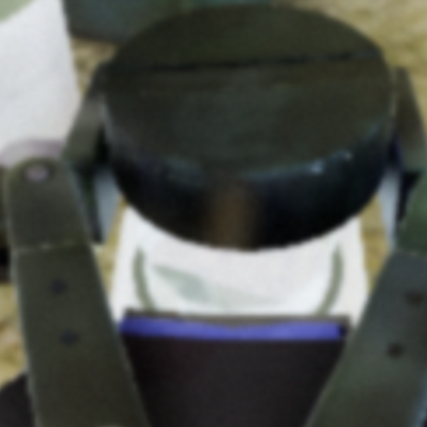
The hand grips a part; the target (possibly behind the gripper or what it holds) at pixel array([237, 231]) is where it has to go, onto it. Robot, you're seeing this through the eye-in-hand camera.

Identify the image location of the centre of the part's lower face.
(248,150)
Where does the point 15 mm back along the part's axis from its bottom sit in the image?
(248,92)
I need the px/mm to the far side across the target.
3.3
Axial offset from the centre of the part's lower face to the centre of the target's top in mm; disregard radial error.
40.3 mm
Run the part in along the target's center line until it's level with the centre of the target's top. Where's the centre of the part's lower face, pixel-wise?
(249,253)
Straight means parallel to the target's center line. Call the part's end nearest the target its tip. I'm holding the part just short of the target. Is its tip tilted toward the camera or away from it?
Toward the camera.
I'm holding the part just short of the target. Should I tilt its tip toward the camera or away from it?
Away from the camera.
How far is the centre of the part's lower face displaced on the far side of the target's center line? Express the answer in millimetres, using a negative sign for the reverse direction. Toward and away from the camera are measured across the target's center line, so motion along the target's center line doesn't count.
-6.6
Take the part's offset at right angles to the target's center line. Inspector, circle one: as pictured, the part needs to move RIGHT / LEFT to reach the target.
Left
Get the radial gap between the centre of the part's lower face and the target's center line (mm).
7.2 mm
